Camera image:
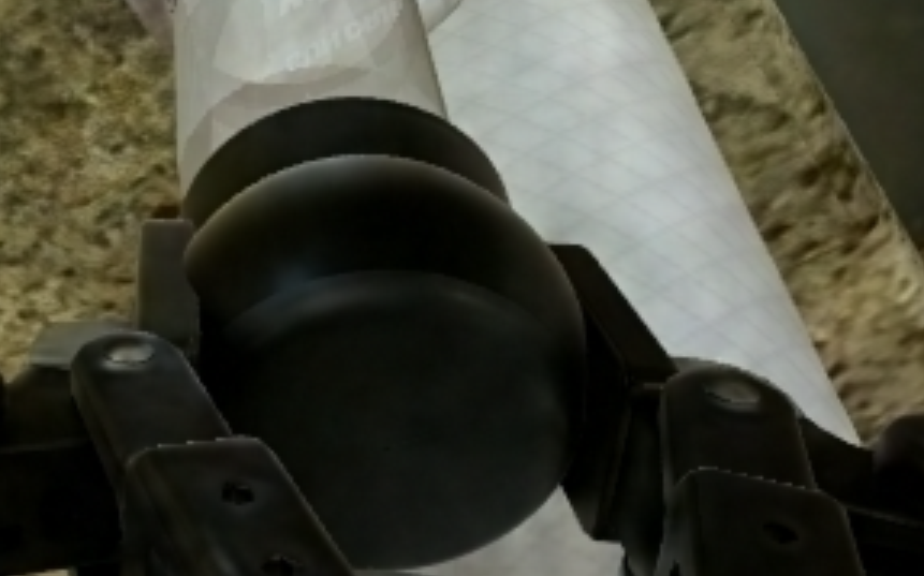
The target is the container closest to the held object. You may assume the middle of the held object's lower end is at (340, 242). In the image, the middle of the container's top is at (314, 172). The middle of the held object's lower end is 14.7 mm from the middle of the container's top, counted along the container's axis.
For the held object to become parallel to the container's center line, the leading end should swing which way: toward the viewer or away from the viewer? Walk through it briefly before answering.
If it were straight, the held object would be seen about 47° from end-on
It's seen about 34° from end-on
Its tail end leans 47 - 34 = 13° toward the viewer, so its leading end points away from the viewer
Final answer: Toward

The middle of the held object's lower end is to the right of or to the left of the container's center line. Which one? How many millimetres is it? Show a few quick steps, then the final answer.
Leading end at (340, 242), container at (314, 172)
Gap along the axis ≈ 14.7 mm
Pushed straight on, it lands at (329, 173)
Its miss has a component of 14.3 px to the right
Scale that way ≈ 6.66 px/mm
Offset = 14.3 / 6.66 = 2.1 mm
Final answer: 2.1 mm right

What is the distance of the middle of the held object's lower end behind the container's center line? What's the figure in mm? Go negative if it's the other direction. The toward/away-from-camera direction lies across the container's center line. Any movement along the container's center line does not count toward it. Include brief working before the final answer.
Leading end at (340, 242), container at (314, 172)
Gap along the axis ≈ 14.7 mm
Pushed straight on, it lands at (329, 173)
Its miss has a component of 2.7 px away from the viewer
Scale that way ≈ 4.74 px/mm
Offset = 2.7 / 4.74 = 0.6 mm
Final answer: 0.6
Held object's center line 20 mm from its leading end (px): (355, 326)
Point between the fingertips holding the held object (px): (345, 285)
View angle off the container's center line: 43°
